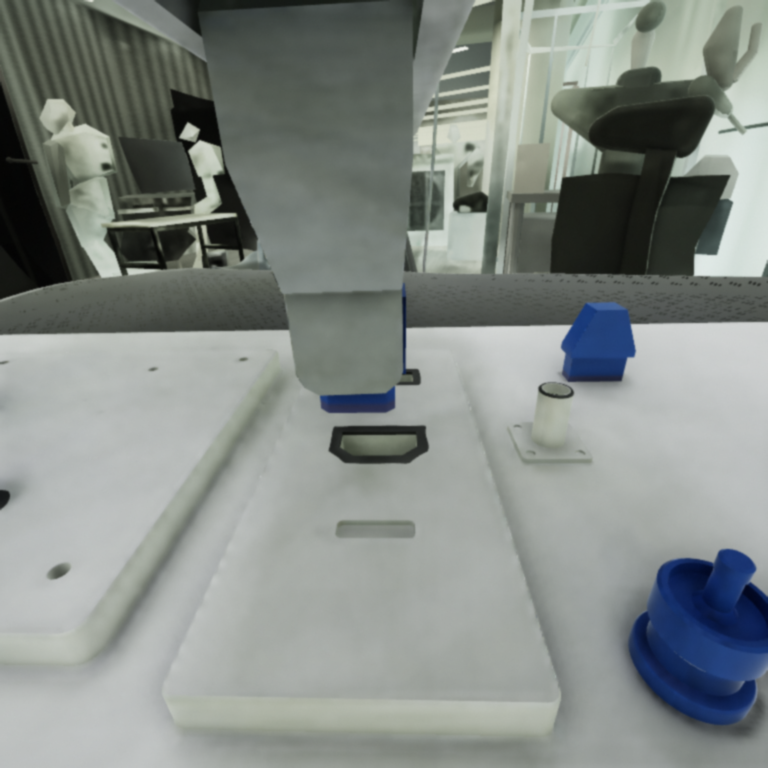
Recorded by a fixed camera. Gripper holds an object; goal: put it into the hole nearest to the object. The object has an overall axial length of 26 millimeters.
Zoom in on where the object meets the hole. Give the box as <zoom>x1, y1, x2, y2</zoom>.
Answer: <zoom>220, 290, 440, 510</zoom>
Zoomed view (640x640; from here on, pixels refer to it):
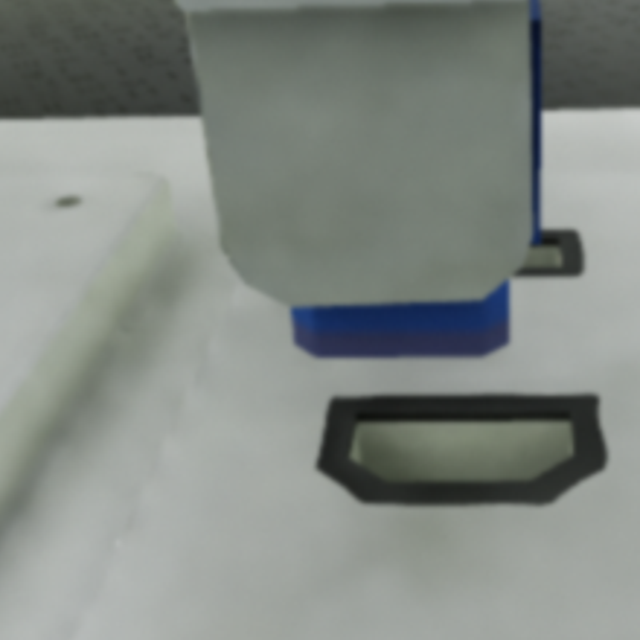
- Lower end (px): (403, 332)
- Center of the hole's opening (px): (460, 445)
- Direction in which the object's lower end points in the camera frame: [0.02, 0.90, 0.44]
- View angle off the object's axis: 61.5 degrees
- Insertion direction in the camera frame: [0.03, 0.90, 0.44]
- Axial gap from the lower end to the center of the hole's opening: 10.6 mm
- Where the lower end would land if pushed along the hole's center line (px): (410, 446)
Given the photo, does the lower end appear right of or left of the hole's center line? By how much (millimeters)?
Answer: Left, 4.1 mm
